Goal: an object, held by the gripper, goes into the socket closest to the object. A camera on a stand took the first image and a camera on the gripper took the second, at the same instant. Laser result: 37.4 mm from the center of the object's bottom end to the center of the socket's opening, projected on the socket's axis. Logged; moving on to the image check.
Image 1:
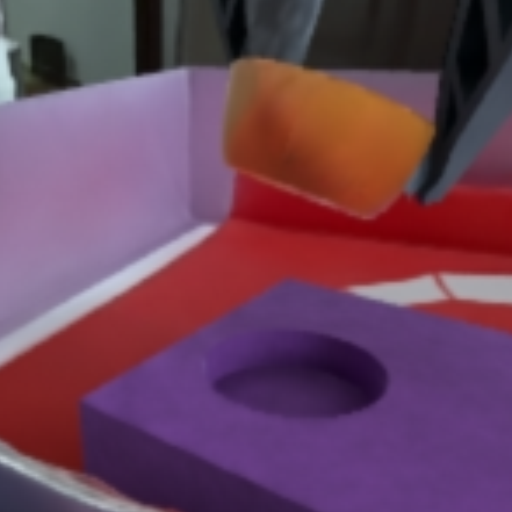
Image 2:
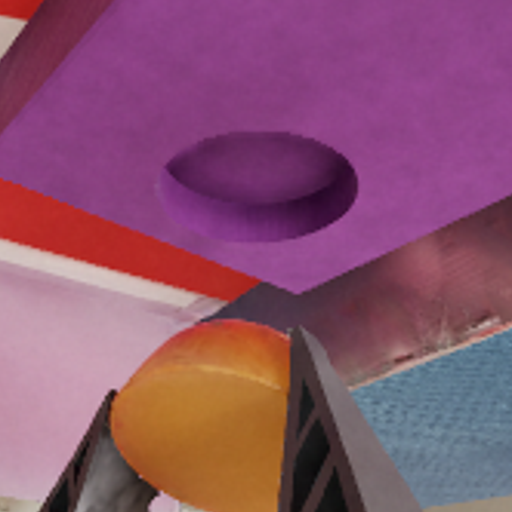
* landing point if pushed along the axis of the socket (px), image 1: (277, 365)
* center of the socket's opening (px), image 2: (255, 193)
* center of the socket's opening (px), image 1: (292, 368)
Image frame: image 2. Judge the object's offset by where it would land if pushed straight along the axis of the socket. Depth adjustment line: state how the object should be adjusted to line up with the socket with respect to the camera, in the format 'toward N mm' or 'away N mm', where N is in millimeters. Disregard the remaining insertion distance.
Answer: toward 3.0 mm
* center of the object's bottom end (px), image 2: (243, 378)
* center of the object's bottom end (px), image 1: (295, 191)
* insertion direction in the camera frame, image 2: [0.06, -0.92, 0.40]
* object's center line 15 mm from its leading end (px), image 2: (225, 444)
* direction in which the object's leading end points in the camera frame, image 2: [0.28, -0.68, 0.67]
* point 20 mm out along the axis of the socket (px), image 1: (303, 281)
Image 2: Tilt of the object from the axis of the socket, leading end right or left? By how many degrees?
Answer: right, 11 deg
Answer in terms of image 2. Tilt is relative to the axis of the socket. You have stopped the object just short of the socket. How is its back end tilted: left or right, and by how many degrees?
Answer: Left, 11°
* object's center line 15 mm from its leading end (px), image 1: (331, 110)
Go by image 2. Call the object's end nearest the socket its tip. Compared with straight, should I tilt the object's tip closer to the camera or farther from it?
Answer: Closer to the camera.
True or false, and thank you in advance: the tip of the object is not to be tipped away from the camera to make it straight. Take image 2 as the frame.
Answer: True
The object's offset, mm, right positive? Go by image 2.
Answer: -1.6 mm
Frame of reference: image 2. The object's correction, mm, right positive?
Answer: 1.6 mm
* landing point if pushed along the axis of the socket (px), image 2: (247, 201)
